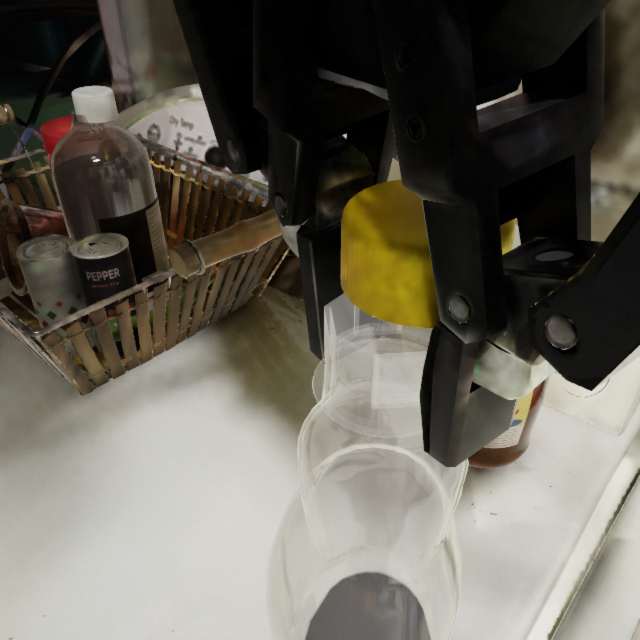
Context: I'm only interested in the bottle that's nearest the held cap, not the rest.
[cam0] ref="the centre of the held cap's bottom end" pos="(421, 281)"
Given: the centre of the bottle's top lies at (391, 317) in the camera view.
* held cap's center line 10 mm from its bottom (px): (425, 239)
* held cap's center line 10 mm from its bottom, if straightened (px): (426, 239)
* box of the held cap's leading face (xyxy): [340, 242, 506, 329]
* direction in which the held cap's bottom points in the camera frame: [0.03, 0.81, 0.58]
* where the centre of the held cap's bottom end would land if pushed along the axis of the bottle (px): (419, 301)

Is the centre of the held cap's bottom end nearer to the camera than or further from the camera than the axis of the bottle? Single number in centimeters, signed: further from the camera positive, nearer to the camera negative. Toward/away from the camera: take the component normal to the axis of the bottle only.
+0.7

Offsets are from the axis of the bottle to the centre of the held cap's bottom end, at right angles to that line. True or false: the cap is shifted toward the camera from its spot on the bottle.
False

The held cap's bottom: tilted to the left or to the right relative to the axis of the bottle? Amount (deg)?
right, 1 degree

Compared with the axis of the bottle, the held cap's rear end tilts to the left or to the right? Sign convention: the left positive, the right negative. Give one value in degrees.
+1
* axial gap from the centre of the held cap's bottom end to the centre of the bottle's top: 0.5 cm

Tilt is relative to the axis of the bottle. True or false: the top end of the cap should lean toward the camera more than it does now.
False
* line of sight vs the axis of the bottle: 56 degrees
